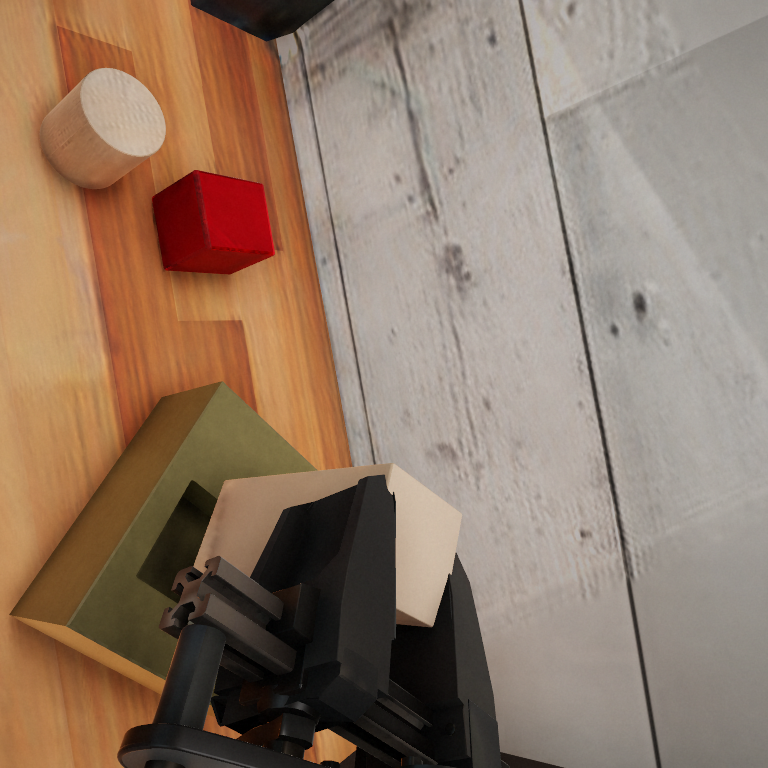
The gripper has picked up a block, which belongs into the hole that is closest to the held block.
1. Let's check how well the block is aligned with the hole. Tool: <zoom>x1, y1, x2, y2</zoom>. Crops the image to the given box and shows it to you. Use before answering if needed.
<zoom>0, 298, 470, 768</zoom>
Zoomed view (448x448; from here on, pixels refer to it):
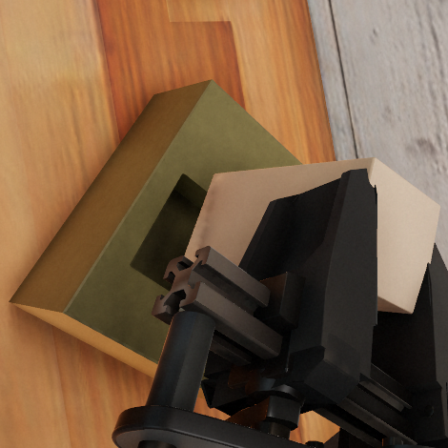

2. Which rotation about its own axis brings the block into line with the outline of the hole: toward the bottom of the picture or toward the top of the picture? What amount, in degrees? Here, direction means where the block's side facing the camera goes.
Up, 9°

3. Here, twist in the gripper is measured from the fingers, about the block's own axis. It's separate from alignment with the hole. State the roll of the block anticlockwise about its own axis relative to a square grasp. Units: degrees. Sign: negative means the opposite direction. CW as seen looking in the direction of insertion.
9

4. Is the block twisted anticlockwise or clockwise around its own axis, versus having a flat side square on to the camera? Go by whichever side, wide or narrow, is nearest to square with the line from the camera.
Clockwise

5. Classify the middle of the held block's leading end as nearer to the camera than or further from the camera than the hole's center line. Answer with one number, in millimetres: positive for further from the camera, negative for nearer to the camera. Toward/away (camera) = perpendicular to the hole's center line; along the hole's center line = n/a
4.2

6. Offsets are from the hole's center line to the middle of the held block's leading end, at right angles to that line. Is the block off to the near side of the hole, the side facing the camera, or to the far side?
far

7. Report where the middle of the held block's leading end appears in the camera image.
(233, 238)

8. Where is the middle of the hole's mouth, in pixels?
(194, 243)

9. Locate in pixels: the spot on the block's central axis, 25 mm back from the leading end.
(289, 238)

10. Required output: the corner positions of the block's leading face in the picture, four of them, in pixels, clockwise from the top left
(213, 173), (282, 212), (254, 301), (176, 269)

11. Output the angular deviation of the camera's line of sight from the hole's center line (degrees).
34°

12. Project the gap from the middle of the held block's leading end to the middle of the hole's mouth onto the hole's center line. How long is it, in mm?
14.1 mm

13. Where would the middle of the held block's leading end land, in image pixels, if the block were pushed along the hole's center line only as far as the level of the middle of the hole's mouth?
(206, 237)
